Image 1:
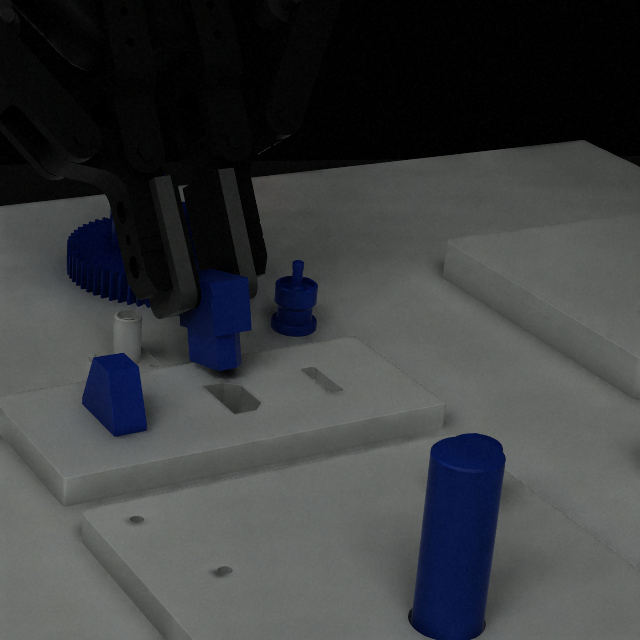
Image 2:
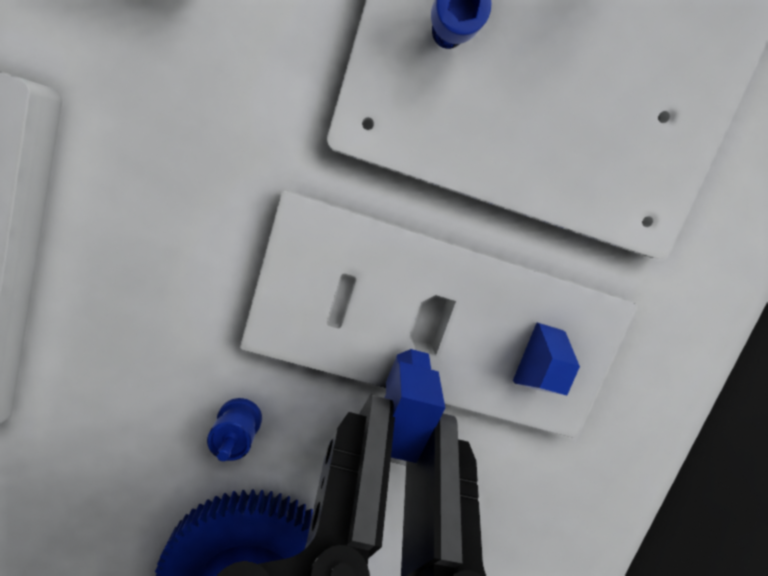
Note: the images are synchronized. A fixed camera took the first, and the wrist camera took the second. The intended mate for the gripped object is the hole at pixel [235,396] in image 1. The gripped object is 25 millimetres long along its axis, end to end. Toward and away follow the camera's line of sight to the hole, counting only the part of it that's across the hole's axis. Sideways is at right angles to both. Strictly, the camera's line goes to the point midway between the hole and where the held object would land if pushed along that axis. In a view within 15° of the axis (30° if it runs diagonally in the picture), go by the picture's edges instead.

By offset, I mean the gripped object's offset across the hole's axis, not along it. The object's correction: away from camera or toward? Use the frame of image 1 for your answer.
Toward the camera.

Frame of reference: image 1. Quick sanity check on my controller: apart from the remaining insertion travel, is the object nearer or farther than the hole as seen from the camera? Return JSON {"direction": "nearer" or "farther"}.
{"direction": "farther"}

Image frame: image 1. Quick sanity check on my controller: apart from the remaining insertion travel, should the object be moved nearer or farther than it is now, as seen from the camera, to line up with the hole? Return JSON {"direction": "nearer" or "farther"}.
{"direction": "nearer"}

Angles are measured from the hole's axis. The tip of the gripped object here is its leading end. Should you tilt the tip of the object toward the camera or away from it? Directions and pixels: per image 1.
away

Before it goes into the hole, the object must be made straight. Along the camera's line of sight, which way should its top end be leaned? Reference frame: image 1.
Toward the camera

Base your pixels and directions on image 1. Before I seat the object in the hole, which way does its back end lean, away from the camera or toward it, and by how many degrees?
Away from the camera, by 12 degrees.

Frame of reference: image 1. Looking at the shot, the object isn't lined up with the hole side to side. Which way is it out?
Left

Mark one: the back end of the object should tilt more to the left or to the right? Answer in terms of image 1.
right

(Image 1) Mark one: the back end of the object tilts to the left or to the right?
left
